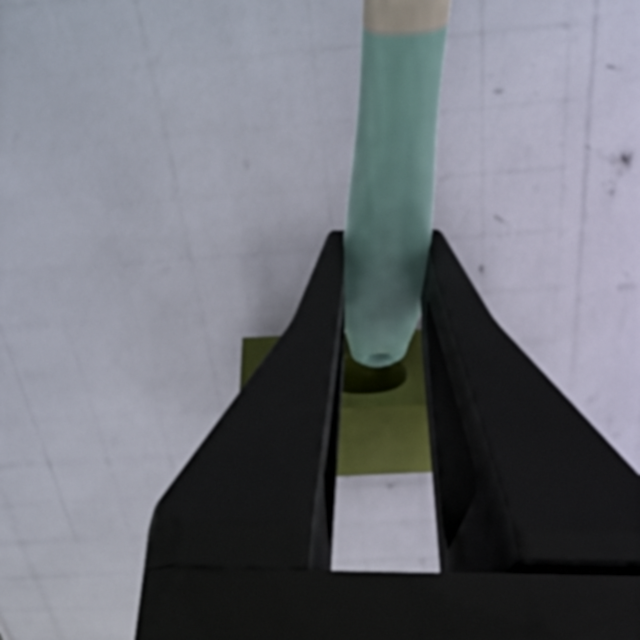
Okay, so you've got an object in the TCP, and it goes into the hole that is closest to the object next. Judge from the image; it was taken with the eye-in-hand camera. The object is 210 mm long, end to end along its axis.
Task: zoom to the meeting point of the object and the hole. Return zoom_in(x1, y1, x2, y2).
zoom_in(230, 160, 520, 450)
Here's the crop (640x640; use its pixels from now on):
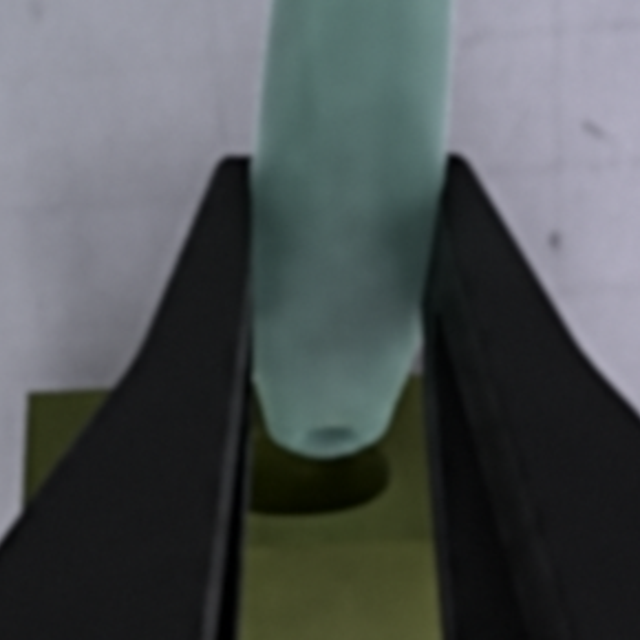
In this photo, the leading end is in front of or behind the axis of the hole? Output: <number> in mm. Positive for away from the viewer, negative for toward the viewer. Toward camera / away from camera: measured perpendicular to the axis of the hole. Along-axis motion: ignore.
2.2
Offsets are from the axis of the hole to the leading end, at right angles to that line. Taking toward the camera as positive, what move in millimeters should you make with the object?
2.2 mm
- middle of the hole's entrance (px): [299, 474]
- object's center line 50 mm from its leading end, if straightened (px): [344, 155]
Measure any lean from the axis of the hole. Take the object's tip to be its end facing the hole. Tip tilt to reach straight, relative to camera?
9° toward the camera.
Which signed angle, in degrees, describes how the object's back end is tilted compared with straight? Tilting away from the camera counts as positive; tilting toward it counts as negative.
-9°
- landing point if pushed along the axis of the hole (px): [323, 461]
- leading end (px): [324, 445]
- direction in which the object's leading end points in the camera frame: [0.04, 0.48, 0.88]
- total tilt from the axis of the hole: 9°
